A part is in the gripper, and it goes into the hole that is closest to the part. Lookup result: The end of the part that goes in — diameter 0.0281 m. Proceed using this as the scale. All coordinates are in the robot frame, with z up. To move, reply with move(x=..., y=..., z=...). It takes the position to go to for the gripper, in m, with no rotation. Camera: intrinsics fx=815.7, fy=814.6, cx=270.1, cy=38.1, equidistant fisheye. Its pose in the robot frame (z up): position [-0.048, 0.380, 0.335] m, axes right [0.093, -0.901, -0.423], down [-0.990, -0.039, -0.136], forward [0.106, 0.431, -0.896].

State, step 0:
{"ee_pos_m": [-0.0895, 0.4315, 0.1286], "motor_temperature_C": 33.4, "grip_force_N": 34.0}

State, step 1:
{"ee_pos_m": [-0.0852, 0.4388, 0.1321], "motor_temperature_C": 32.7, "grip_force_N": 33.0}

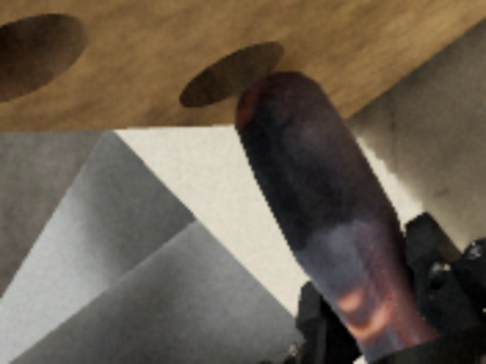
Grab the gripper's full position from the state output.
[-0.0852, 0.4388, 0.1321]
